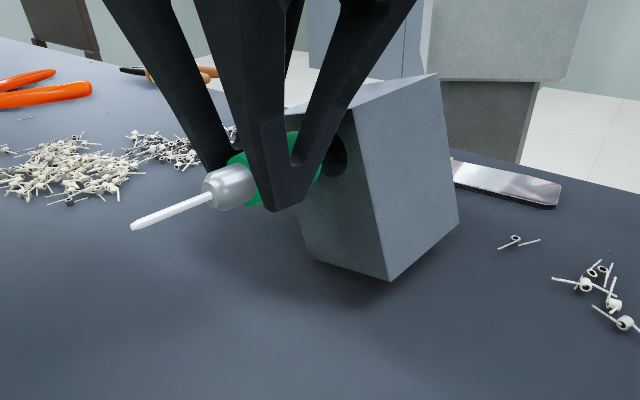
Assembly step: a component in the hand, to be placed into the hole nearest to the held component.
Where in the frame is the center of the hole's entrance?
[326, 152]
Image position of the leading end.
[302, 157]
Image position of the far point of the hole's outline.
[311, 159]
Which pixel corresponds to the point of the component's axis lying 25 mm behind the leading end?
[247, 179]
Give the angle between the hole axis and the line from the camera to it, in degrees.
50°
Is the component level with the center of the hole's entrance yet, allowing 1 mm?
No
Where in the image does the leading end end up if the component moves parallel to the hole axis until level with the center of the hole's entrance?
[321, 148]
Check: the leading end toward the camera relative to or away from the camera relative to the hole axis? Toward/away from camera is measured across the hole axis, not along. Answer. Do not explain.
Away
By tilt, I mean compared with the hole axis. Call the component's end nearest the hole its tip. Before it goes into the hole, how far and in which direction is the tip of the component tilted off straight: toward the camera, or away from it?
7° away from the camera
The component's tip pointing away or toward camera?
away
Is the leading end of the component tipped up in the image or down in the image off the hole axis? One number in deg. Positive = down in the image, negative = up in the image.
2
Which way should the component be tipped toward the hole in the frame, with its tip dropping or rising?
rising
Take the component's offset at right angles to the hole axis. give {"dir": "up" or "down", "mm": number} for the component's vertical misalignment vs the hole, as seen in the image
{"dir": "up", "mm": 2.0}
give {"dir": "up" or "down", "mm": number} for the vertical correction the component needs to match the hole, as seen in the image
{"dir": "down", "mm": 2.0}
